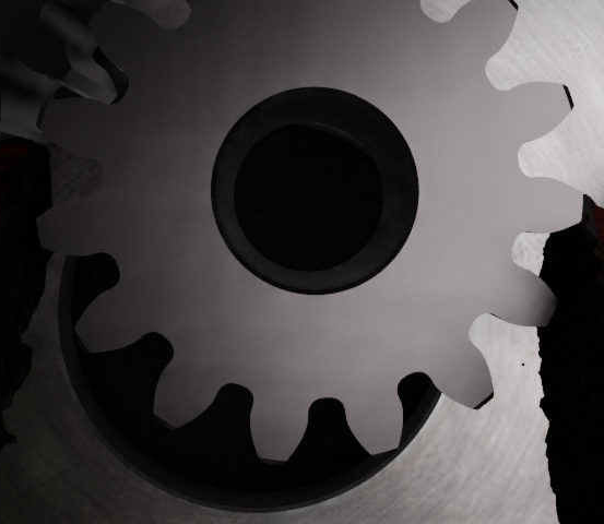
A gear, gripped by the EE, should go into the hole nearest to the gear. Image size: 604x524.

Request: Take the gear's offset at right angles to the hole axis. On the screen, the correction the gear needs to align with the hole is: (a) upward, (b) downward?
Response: (b) downward

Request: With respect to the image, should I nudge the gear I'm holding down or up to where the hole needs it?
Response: down

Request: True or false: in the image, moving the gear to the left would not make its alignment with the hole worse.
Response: True
